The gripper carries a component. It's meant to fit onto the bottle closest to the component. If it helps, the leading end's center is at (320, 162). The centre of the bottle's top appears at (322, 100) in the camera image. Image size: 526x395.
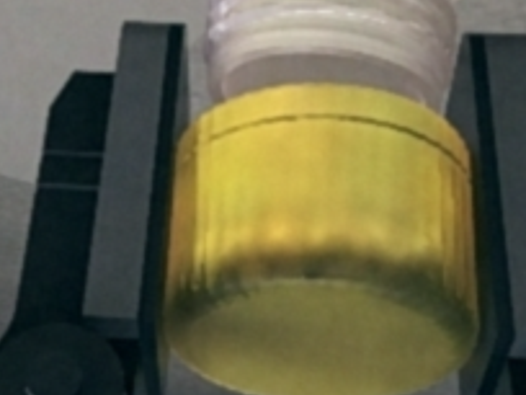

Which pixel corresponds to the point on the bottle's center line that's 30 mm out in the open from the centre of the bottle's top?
(290, 377)
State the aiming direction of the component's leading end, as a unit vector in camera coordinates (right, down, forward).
[0.07, -0.83, 0.55]
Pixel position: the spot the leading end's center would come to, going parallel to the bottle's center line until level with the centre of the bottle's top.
(326, 107)
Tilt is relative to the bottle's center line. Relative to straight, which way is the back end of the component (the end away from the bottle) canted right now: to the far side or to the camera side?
Camera side
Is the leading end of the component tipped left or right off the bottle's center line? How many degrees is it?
left, 5°
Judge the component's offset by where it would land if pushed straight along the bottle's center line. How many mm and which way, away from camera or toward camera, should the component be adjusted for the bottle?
2 mm toward the camera.
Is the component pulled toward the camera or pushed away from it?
pushed
